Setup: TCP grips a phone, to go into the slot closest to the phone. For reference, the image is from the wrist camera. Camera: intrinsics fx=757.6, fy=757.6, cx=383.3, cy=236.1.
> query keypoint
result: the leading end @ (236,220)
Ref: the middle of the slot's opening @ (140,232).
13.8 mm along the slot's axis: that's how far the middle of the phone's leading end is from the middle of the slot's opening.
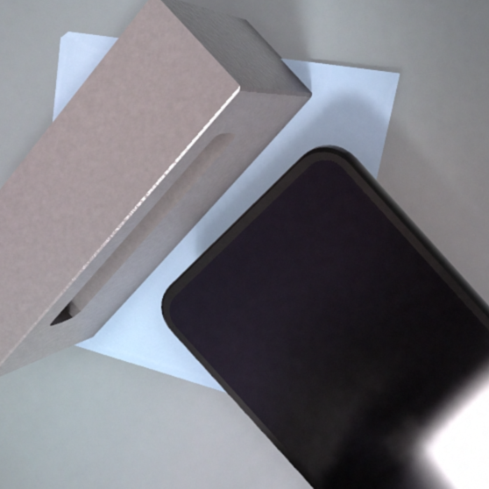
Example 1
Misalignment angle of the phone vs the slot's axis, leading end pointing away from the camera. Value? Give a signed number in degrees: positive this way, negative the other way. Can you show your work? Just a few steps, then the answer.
If it were straight, the phone would be seen about 77° from end-on
It's seen about 82° from end-on
Its tail end leans 82 - 77 = 5° away from the camera, so its leading end points towards the camera
Answer: -5

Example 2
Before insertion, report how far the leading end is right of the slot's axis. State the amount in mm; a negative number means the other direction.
20.4

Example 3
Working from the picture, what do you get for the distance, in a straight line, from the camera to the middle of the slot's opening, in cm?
20.5 cm

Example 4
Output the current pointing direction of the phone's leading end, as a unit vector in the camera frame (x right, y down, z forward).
[-0.67, -0.74, -0.01]

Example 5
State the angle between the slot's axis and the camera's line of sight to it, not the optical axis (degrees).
73

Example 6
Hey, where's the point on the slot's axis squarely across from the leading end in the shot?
(175,272)

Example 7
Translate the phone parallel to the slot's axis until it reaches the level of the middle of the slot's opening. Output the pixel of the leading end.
(202,182)
